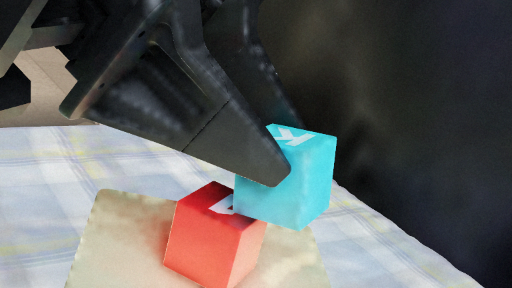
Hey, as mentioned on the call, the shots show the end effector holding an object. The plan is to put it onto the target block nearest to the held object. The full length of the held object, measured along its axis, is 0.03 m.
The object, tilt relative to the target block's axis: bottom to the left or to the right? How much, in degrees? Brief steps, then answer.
Bottom at (281, 210)
30 mm back along its center line: (288, 137)
If it were straight, that would be at (302, 141)
The difference has a component of 14.2 px to the left
At about 2.63 px/mm, that's 14.2 / 2.63 = 5.4 mm
Its upper end leans asin(5.4 / 30) = 10° that way, so its bottom points to the right
Answer: 10° right
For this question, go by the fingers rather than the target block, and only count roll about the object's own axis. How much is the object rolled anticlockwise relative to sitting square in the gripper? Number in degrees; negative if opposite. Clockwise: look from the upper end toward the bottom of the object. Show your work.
Across its bottom, its midline runs from (249, 201) to (315, 219)
Square in the fingers, that would run from (247, 203) to (317, 217)
So it's rolled about 10° clockwise
Answer: -10
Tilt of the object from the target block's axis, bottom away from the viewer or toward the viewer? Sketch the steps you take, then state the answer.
Bottom at (281, 210)
30 mm back along its center line: (288, 137)
If it were straight, that would be at (302, 141)
The difference has a component of 1.4 px away from the viewer
At about 0.87 px/mm, that's 1.4 / 0.87 = 1.6 mm
Its upper end leans asin(1.6 / 30) = 3° that way, so its bottom points toward the viewer
Answer: toward
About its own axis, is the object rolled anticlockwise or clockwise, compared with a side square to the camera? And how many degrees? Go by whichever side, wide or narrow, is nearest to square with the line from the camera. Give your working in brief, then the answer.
Across its bottom, its midline runs from (249, 201) to (315, 219)
Square to the camera, that would run from (245, 206) to (318, 214)
So it's rolled about 25° clockwise
Answer: 25° clockwise
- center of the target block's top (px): (226, 203)
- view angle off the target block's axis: 63°
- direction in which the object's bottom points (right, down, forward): [-0.07, 0.95, 0.29]
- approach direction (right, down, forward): [-0.24, 0.90, 0.35]
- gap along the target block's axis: 4.0 mm
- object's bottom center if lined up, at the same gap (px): (228, 194)
